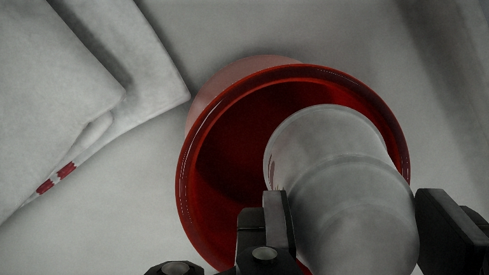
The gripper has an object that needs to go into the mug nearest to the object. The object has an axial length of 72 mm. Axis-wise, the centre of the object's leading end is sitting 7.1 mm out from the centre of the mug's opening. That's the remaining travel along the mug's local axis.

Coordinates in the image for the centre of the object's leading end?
[324, 164]
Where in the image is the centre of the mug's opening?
[294, 184]
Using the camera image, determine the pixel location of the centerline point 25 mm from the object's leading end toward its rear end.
[335, 188]
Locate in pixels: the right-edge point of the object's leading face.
[386, 163]
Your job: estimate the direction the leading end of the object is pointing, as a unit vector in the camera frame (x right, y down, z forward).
[-0.01, -0.28, 0.96]
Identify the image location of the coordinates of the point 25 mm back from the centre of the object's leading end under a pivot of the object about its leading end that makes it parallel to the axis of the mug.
[344, 187]
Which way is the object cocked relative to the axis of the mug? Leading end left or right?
Right
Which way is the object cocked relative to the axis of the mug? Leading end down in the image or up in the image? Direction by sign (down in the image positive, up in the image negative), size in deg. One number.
-1
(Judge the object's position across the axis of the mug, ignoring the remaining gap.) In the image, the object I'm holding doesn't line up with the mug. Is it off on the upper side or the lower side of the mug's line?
upper
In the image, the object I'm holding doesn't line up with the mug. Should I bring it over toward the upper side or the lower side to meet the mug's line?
lower
